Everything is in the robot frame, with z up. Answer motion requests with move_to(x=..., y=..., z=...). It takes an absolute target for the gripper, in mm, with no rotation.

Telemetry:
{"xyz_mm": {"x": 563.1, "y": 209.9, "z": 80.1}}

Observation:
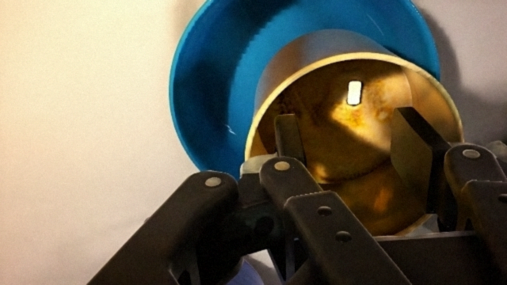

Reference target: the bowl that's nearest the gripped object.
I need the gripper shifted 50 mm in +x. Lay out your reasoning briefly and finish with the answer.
Now at {"x": 563.1, "y": 209.9, "z": 80.1}
Move by {"x": 50.0, "y": 0.0, "z": 0.0}
x: 563.1 + 50.0 = 613.1
y: 209.9 + 0.0 = 209.9
z: 80.1 + 0.0 = 80.1
Answer: move_to(x=613.1, y=209.9, z=80.1)
